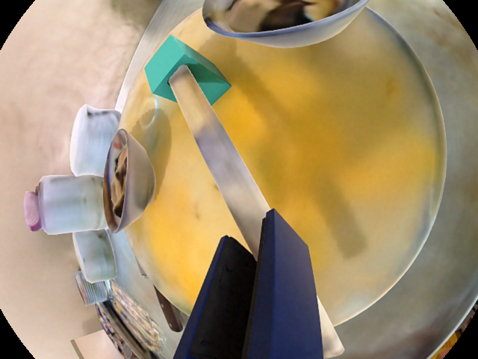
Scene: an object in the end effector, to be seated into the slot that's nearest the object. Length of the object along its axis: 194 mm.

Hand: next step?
Move the object 2.6 mm away from the camera. Then guide it straight in.
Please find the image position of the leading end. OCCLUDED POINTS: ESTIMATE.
(177, 74)
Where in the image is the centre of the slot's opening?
(178, 75)
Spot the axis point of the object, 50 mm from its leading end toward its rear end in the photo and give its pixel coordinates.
(202, 122)
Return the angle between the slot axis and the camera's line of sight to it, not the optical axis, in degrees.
37°
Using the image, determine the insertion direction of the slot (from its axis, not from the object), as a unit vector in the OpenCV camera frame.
[-0.46, -0.84, 0.28]
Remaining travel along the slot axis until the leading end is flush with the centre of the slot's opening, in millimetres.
1.9 mm
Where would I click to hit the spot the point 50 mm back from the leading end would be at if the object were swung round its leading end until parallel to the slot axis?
(203, 121)
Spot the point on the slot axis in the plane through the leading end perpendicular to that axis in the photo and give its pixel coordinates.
(178, 77)
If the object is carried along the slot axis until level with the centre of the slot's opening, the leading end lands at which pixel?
(177, 73)
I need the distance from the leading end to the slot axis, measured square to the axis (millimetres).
2.6 mm
